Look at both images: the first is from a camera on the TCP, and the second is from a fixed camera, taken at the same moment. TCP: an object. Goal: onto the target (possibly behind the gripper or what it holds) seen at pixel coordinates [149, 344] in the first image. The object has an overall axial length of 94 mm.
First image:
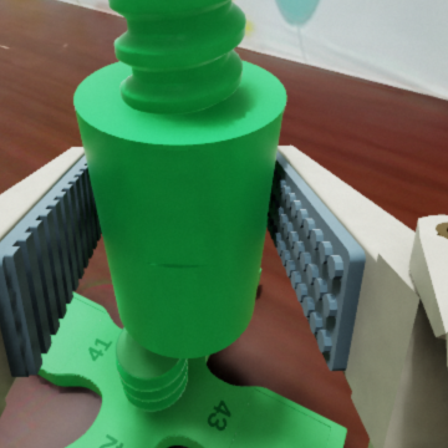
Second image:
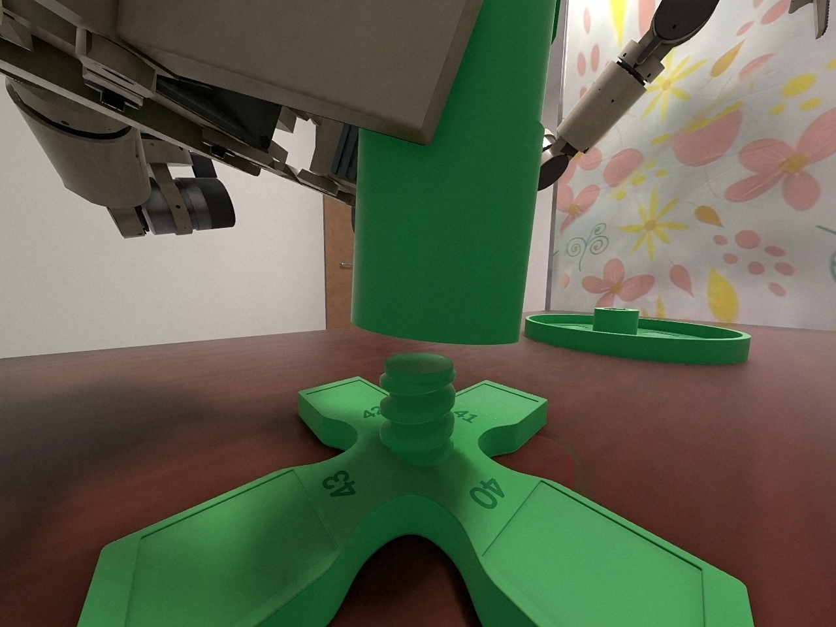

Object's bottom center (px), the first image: (186, 295)
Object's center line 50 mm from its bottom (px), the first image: (182, 160)
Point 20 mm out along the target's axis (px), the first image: (143, 310)
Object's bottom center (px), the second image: (438, 323)
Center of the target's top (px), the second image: (418, 361)
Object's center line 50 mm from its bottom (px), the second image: (456, 104)
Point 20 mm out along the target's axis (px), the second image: (420, 297)
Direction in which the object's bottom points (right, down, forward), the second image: [-0.07, 0.99, 0.12]
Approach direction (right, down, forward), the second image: [-0.02, 0.99, 0.10]
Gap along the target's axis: 14 mm
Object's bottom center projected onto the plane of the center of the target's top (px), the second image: (436, 378)
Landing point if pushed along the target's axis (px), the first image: (187, 319)

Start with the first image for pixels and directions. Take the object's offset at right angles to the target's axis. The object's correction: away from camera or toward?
Toward the camera.

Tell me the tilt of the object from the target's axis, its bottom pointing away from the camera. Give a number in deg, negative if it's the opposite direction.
-4

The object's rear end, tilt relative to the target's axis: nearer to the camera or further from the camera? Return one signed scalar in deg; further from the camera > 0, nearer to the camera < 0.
+4
